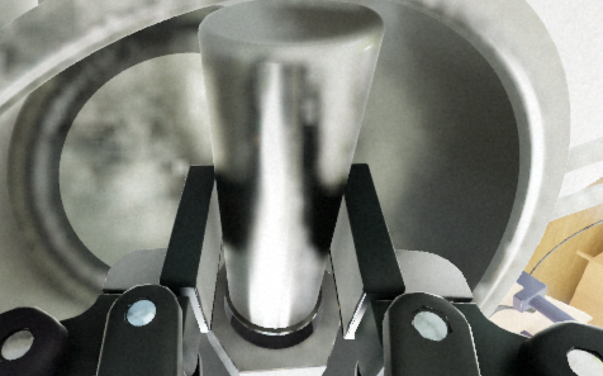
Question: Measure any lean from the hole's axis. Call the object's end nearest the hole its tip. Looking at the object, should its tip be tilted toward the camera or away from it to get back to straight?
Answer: away
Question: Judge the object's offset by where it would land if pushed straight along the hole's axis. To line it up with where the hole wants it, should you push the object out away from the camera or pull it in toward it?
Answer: Pull in
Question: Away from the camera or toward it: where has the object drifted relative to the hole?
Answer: Away from it
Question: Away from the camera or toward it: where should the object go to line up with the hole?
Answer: Toward it
